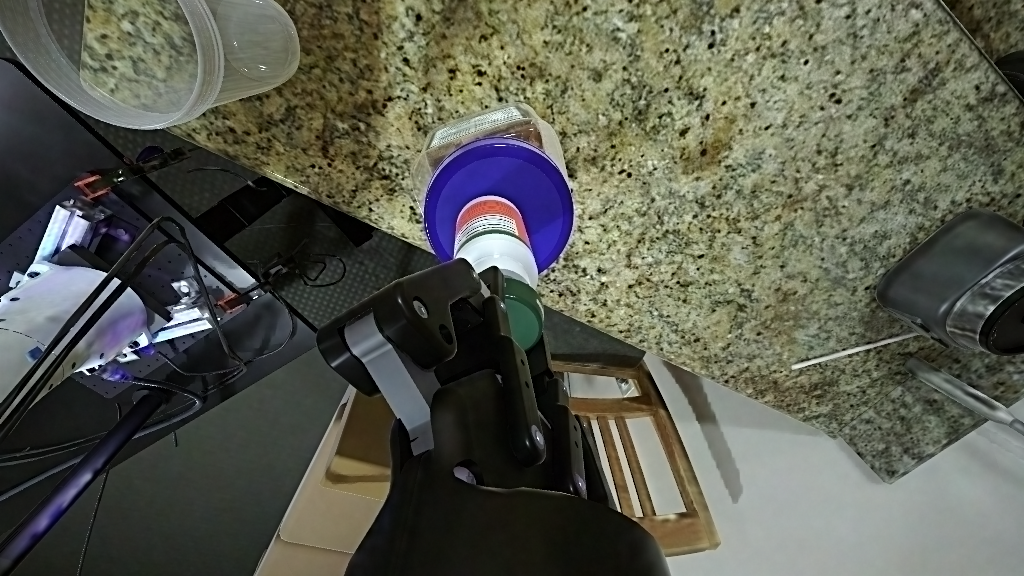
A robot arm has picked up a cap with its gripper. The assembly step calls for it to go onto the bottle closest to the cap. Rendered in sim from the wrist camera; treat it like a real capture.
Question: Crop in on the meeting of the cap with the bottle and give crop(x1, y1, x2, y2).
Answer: crop(440, 200, 600, 360)
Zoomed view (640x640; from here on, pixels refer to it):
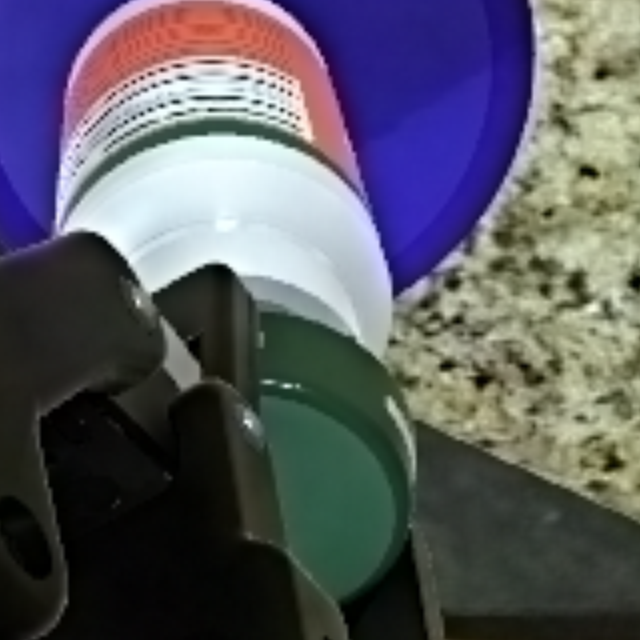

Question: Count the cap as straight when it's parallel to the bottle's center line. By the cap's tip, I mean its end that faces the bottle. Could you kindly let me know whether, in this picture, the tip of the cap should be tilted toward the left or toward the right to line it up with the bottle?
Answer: The tip should be tilted toward the left.

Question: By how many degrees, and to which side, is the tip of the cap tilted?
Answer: 10° to the right

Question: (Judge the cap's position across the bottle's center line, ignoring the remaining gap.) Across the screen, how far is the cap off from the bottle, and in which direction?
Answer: 3.8 mm to the right

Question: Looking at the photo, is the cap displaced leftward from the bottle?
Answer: No
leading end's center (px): (265, 438)
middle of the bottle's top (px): (231, 398)
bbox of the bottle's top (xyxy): [89, 274, 370, 512]
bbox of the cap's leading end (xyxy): [118, 311, 414, 553]
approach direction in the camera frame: [-0.09, -0.51, 0.86]
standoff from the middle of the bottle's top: 10.3 mm
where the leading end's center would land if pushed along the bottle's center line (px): (259, 396)
